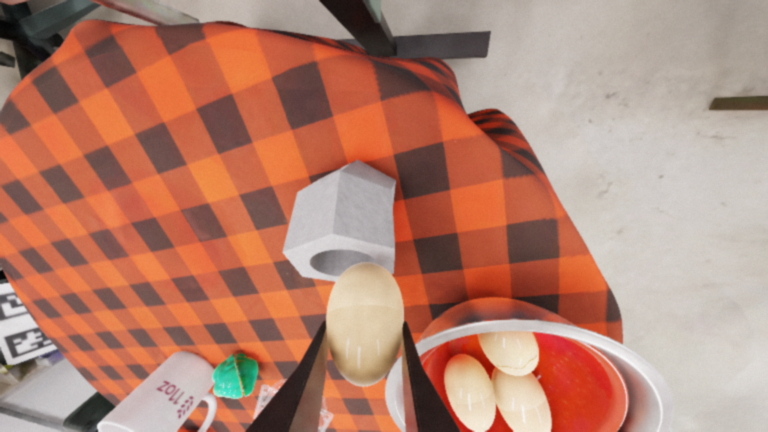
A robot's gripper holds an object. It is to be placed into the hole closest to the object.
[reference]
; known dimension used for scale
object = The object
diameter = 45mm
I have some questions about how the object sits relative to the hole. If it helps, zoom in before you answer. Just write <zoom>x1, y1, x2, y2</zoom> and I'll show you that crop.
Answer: <zoom>260, 172, 520, 432</zoom>
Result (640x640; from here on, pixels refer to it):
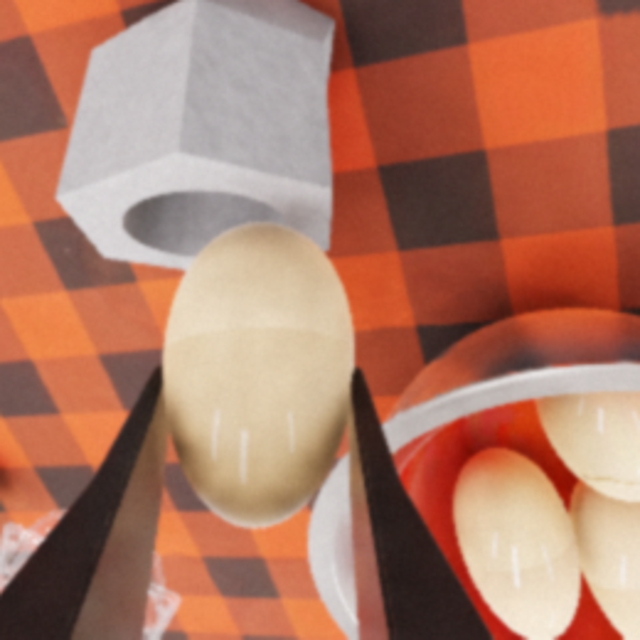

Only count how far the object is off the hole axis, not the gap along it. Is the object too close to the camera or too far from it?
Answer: Too close

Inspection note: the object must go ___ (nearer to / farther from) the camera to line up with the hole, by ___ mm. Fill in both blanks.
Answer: Farther from, 9.6 mm
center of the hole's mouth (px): (206, 228)
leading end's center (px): (262, 228)
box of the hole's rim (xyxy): [122, 190, 287, 257]
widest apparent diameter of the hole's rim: 165 px
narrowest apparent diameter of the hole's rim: 67 px
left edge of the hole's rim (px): (122, 226)
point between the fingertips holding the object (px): (263, 385)
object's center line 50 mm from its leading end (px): (258, 442)
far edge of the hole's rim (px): (207, 257)
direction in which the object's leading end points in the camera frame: [-0.03, -0.82, 0.57]
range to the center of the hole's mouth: 16.8 cm

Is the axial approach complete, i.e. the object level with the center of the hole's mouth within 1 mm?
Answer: no
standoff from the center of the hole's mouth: 3.8 mm
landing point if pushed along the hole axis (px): (262, 215)
